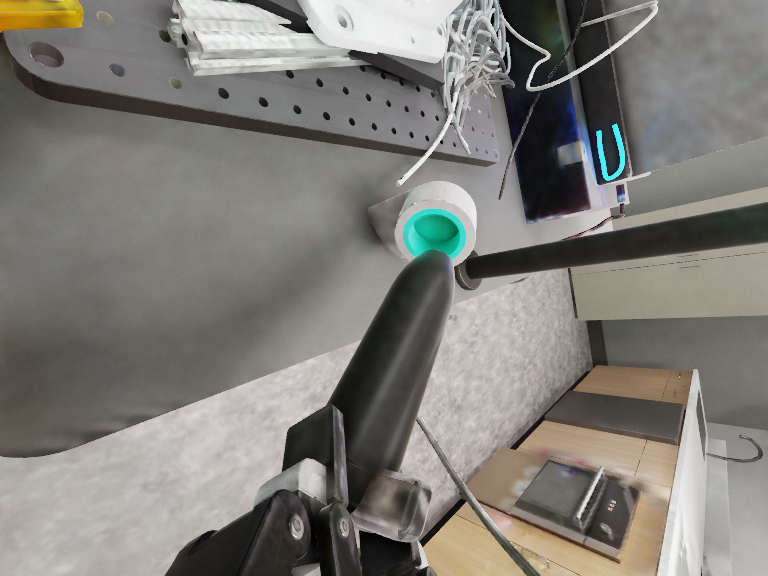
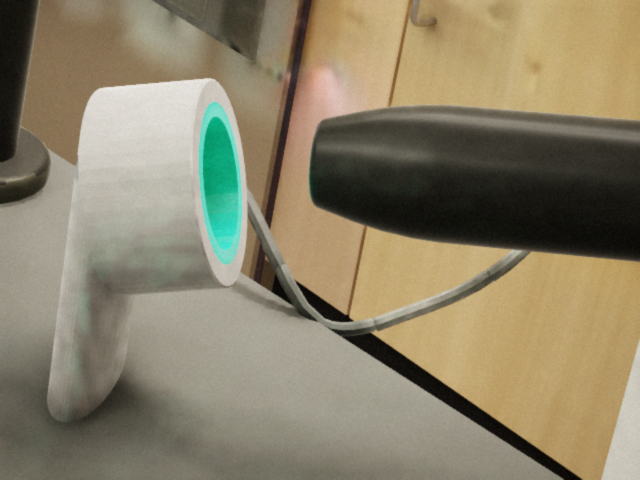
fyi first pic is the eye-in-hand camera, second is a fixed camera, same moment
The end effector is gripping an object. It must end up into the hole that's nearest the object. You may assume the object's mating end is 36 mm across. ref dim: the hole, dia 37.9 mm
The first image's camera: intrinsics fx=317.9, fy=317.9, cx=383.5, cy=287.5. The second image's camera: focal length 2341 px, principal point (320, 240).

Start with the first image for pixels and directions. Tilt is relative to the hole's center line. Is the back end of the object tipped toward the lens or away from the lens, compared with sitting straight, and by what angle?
Away from the lens, 5°
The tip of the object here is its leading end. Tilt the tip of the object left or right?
Left
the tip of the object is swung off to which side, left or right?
right
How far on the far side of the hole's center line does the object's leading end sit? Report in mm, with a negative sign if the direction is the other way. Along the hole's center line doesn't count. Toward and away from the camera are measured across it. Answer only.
+3
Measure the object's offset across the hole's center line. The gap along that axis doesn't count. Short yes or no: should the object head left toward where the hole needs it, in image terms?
Yes
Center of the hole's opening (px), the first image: (433, 237)
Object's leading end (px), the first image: (435, 263)
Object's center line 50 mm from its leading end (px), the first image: (413, 316)
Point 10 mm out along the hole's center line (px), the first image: (432, 244)
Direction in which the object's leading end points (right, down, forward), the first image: [0.37, -0.66, 0.65]
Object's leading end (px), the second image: (315, 162)
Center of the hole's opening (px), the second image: (221, 183)
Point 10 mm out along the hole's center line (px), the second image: (255, 180)
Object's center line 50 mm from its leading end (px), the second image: (491, 177)
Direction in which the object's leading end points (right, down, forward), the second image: [-0.98, -0.09, 0.16]
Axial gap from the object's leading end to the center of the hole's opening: 27 mm
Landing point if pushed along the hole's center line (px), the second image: (224, 169)
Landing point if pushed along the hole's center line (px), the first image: (439, 242)
